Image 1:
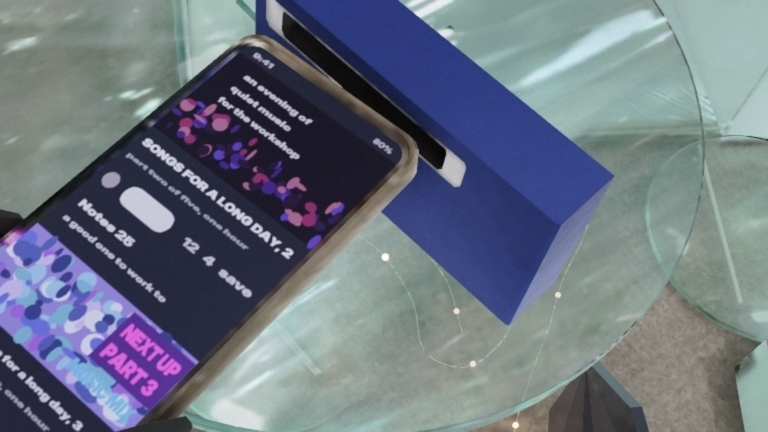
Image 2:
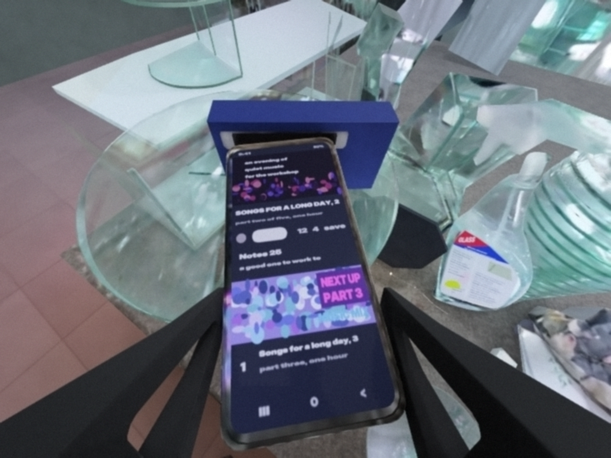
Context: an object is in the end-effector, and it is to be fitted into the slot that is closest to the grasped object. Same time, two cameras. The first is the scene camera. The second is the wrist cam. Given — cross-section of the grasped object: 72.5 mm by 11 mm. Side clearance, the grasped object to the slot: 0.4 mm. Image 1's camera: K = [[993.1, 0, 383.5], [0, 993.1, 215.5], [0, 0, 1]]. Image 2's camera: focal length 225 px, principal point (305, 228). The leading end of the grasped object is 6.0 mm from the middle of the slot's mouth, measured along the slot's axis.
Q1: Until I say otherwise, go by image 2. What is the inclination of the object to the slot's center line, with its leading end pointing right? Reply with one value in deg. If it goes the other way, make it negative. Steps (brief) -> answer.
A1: Leading end at (280, 146)
50 mm back along its center line: (288, 206)
If it were straight, that would be at (281, 202)
The difference has a component of 7.4 px right
At about 1.7 px/mm, that's 7.4 / 1.7 = 4.4 mm
Its rear end leans asin(4.4 / 50) = 5° that way, so its leading end points left
Answer: -5
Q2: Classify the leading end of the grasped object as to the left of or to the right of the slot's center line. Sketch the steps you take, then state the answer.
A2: Leading end at (280, 146), slot at (285, 140)
Gap along the axis ≈ 6.0 mm
Pushed straight in, it lands at (280, 141)
Its miss has a component of 4.7 px left
Scale that way ≈ 1.41 px/mm
Offset = 4.7 / 1.41 = 3.3 mm
Answer: Left
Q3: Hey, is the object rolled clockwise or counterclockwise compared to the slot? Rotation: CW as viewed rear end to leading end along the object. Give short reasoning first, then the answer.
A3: Across its leading end, its midline runs from (233, 151) to (326, 142)
Matched to the slot, that would run from (233, 149) to (326, 143)
So it's rolled about 2° counterclockwise
Answer: Counterclockwise
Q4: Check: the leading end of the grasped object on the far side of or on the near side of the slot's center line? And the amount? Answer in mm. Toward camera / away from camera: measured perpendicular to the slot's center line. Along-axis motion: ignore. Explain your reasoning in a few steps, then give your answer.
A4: Image 2: leading end at (280, 146), slot at (285, 140)
Image 1: leading end at (339, 94), slot at (360, 89)
Let g be the gap along the axis, d the offset away from image 2's camera, and s the offset to the right in image 2
s ≈ -3.3 mm
In image 2 it looks 4.0 mm out along the axis: 0.59 g + 0.8 d + 0.01 s = 4.0
In image 1 it looks 6.2 mm out along the axis: 0.87 g + 0.45 d - 0.21 s = 6.2
Solving: g = 6.0 mm, d = 0.6 mm
Answer: Far side, 0.6 mm
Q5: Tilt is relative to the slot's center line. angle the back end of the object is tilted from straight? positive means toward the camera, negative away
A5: -4°
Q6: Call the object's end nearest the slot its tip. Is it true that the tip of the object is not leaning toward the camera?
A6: No
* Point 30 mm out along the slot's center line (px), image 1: (290, 140)
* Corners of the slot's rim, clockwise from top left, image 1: (282, 9), (447, 151), (440, 172), (281, 34)
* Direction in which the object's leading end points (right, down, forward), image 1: [0.64, -0.66, 0.40]
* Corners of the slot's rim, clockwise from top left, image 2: (231, 133), (337, 133), (335, 147), (235, 147)
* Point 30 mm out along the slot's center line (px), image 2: (286, 170)
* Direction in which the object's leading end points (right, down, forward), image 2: [-0.14, -0.88, 0.45]
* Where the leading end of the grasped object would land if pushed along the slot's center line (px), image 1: (352, 84)
